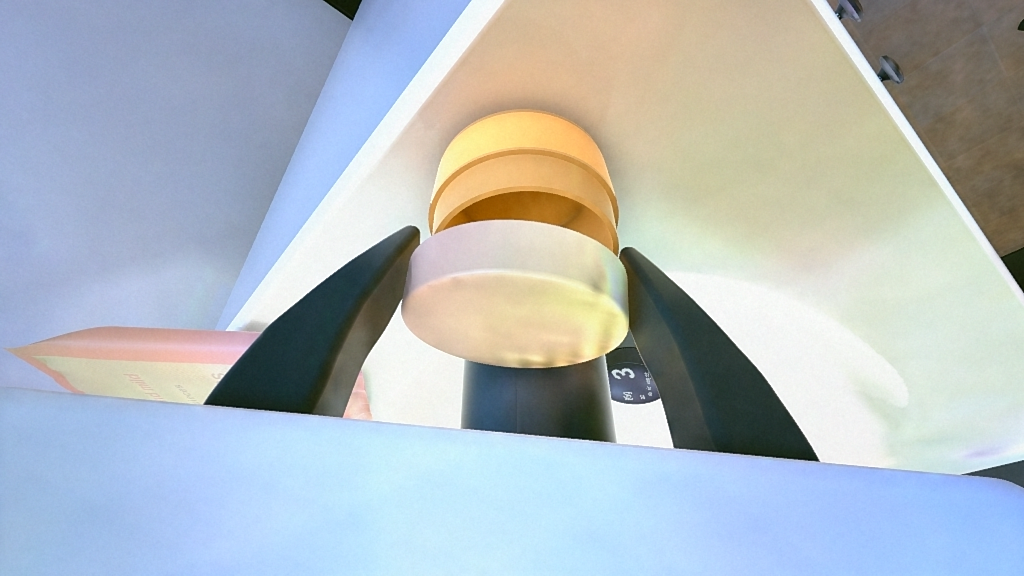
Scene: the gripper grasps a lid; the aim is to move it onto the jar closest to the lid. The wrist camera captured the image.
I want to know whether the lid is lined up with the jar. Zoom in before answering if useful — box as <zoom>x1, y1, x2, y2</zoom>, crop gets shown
<zoom>410, 30, 770, 390</zoom>
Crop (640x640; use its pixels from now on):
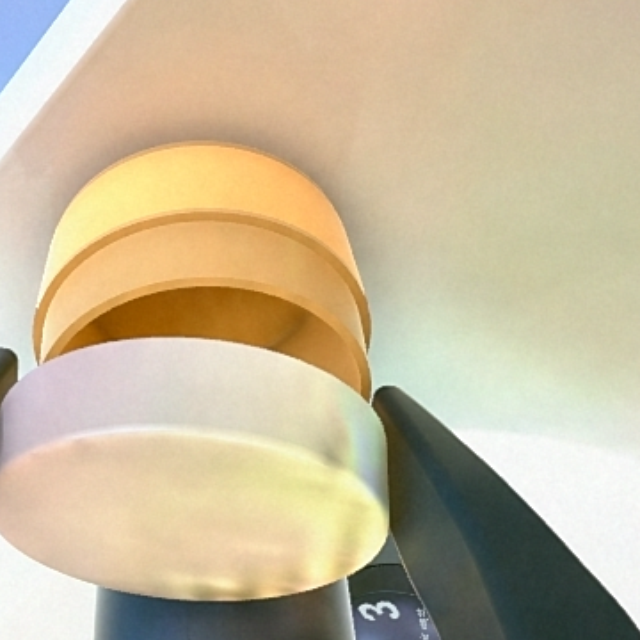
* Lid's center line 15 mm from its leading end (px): (185,521)
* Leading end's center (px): (190,449)
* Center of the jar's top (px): (203,405)
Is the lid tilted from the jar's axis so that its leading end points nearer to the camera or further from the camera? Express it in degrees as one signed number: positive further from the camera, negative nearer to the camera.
-10.0
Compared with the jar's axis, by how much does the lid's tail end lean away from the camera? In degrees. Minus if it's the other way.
10.0
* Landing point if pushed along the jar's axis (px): (189,402)
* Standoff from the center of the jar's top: 11.7 mm
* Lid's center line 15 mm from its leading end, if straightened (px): (192,514)
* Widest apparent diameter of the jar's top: 336 px
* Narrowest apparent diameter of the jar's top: 224 px
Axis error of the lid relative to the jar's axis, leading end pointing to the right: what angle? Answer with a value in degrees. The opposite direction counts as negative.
5.1
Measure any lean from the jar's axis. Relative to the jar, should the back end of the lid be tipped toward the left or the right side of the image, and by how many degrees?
Toward the right side, 5.1 degrees
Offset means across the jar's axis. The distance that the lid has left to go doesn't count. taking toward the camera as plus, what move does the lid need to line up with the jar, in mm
-0.9 mm
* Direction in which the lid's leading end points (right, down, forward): [0.07, -0.88, 0.47]
